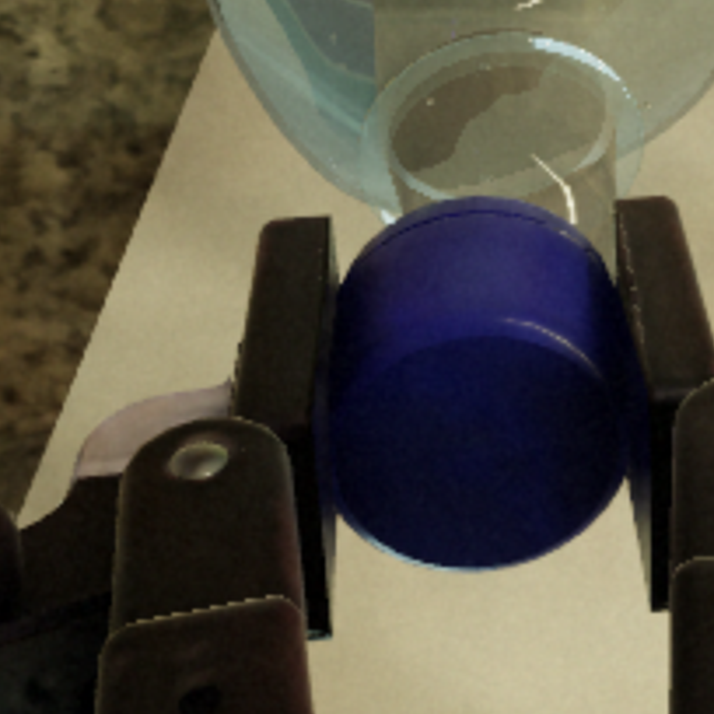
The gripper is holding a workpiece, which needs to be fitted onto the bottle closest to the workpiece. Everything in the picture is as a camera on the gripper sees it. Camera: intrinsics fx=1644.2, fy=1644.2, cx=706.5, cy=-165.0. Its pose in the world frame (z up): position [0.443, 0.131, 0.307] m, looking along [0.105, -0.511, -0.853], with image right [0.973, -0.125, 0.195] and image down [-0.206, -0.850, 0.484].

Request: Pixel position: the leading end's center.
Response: [476, 312]
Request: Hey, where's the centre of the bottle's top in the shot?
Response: [518, 265]
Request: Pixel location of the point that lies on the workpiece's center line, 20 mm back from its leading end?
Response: [478, 442]
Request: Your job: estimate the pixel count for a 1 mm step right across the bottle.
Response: 9.5
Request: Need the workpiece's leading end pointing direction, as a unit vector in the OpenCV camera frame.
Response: [-0.14, -0.33, 0.93]
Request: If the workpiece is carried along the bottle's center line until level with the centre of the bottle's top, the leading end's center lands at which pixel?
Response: [472, 270]
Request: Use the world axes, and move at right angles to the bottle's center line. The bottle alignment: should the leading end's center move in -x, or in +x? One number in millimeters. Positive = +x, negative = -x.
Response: 4.9
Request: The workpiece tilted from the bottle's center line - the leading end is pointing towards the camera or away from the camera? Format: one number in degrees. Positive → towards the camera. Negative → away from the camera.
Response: -10.3
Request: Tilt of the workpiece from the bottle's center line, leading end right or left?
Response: Right
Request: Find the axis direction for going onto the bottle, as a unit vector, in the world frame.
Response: [0.00, 0.00, -1.00]
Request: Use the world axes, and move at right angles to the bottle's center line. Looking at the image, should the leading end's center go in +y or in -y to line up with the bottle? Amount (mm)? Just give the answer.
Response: -y, 0.8 mm
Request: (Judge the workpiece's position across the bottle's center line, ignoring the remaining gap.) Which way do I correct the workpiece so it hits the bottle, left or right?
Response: right
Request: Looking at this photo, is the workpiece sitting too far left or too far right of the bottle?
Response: It's sitting too far left.
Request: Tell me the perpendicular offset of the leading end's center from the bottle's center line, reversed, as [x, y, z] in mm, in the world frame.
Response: [4.9, -0.8, 0.0]
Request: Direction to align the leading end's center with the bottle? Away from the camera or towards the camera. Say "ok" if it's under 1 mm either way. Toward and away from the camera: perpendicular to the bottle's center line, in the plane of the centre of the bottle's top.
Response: ok
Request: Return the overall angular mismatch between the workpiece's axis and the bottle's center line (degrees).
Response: 10.7°
